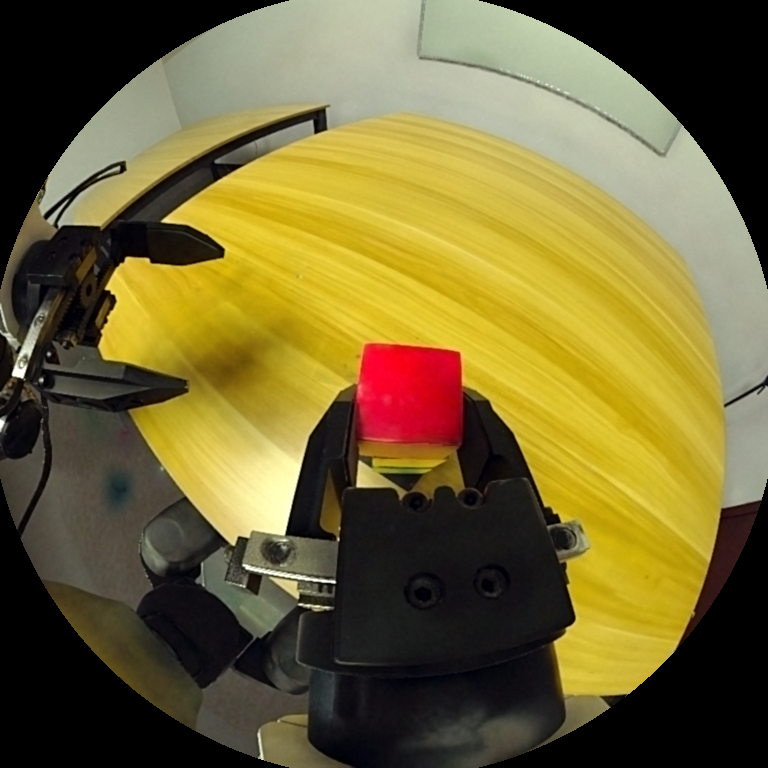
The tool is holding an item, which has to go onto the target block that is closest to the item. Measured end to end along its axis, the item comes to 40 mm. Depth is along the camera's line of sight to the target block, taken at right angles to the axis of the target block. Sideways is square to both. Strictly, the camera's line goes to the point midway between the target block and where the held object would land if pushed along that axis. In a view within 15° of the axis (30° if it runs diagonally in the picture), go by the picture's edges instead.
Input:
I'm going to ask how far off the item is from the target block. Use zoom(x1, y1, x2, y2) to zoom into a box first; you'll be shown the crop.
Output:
zoom(320, 330, 500, 510)
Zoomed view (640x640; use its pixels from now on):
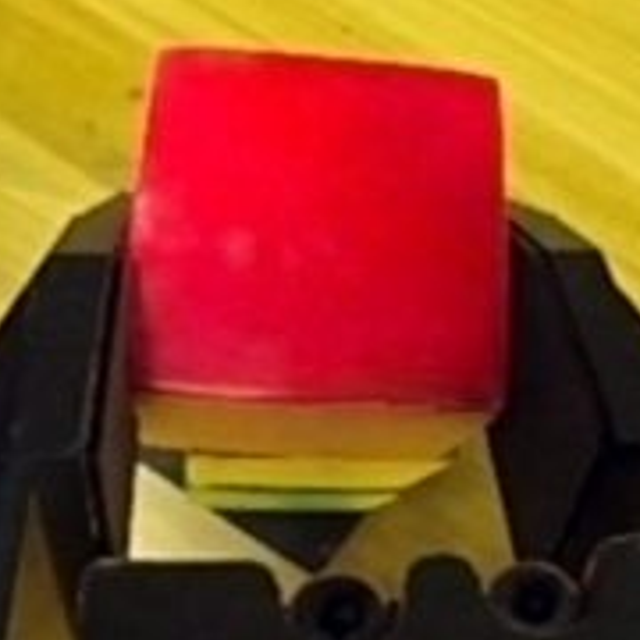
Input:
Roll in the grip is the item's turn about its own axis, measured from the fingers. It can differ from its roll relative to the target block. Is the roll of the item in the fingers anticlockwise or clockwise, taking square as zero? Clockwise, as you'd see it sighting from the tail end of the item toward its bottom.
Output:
clockwise
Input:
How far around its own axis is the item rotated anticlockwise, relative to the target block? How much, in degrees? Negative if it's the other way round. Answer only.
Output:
-4
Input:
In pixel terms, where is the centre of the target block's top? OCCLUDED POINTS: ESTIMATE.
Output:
(326, 329)
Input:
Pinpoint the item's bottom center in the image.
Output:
(295, 319)
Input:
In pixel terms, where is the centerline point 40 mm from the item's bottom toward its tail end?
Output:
(329, 218)
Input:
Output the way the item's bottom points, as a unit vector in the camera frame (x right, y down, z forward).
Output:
[-0.02, 0.38, 0.92]
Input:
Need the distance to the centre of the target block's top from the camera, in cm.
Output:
13.9 cm
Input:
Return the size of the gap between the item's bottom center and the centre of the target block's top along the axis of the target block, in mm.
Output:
1.8 mm
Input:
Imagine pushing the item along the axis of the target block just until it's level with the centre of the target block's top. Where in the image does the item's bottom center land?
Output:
(294, 323)
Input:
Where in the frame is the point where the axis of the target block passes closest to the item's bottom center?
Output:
(328, 326)
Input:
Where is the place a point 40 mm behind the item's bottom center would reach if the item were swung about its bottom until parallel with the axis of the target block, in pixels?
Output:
(335, 216)
